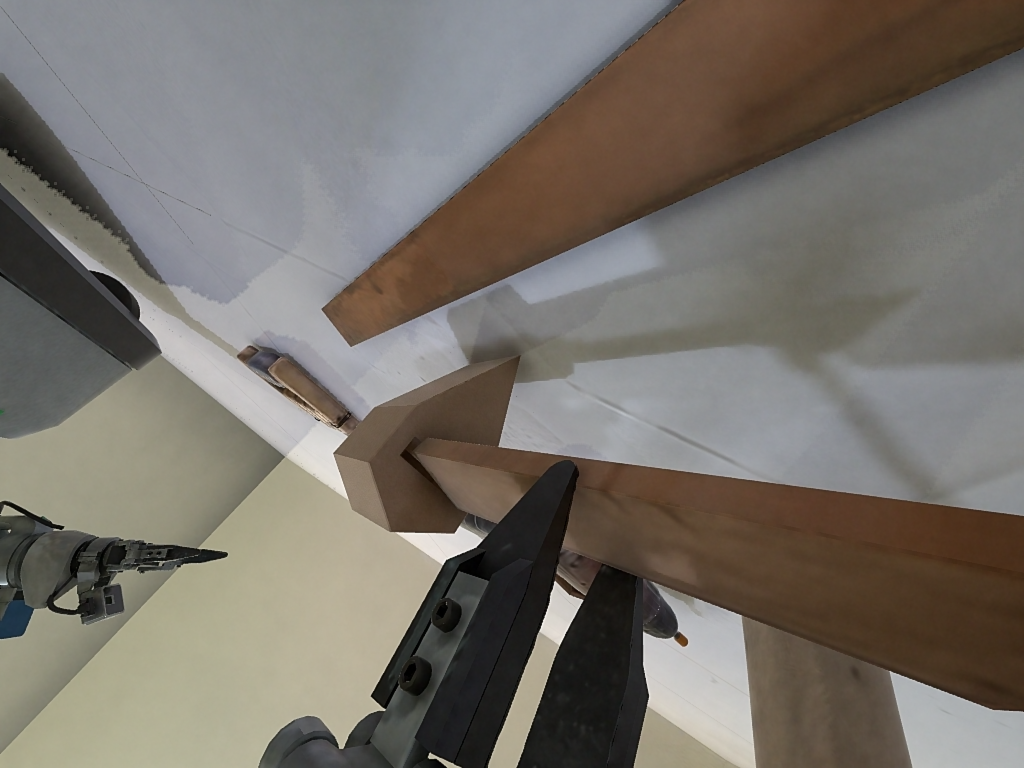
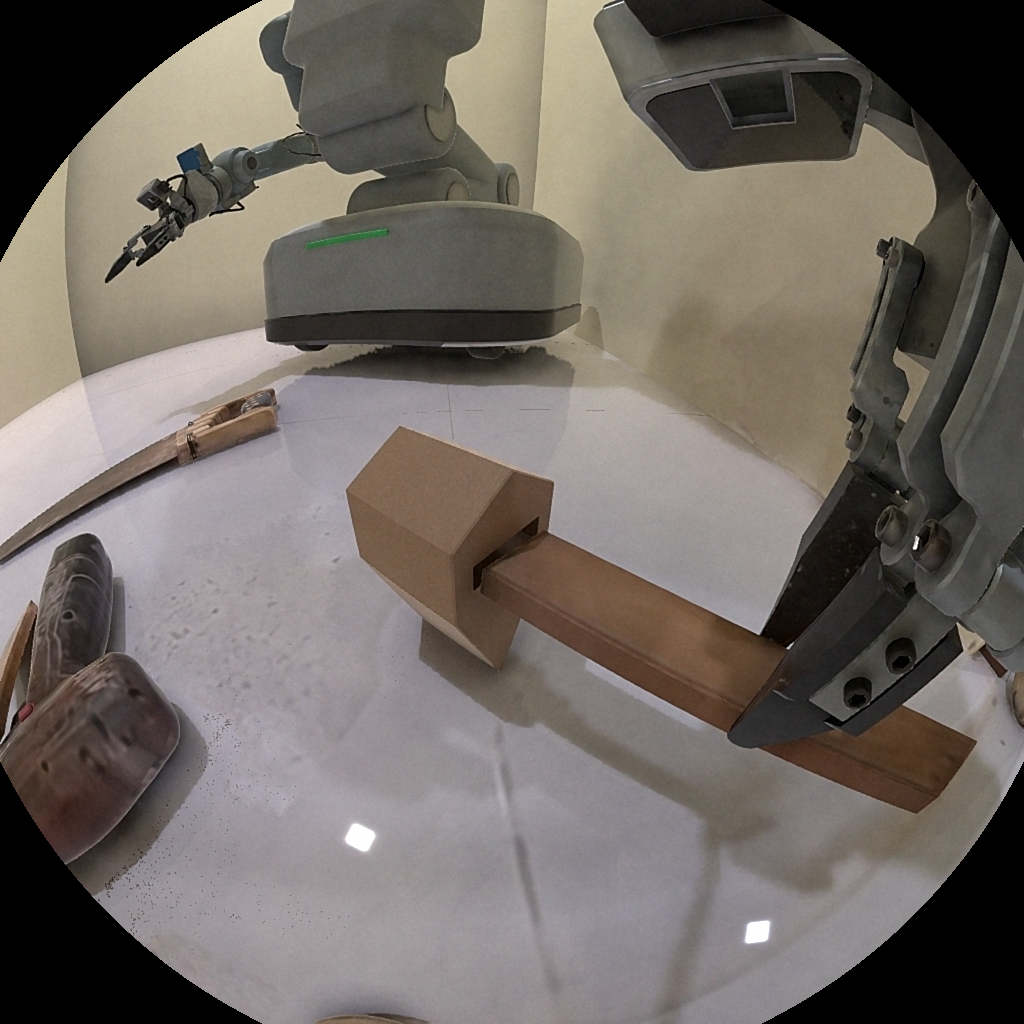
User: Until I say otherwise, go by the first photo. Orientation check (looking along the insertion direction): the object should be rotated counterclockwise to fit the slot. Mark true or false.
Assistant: True

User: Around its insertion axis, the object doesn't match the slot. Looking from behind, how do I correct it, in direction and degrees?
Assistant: Counter-clockwise by 9°

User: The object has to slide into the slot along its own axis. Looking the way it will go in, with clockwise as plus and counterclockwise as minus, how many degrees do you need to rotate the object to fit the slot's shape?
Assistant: -9°

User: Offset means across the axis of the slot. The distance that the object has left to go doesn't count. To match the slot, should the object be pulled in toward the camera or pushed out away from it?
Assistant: Pulled in

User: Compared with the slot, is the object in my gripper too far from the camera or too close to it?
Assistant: It's too far from the camera.

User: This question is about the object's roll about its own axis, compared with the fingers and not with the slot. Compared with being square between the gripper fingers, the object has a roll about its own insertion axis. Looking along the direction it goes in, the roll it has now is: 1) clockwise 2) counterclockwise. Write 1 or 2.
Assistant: 1
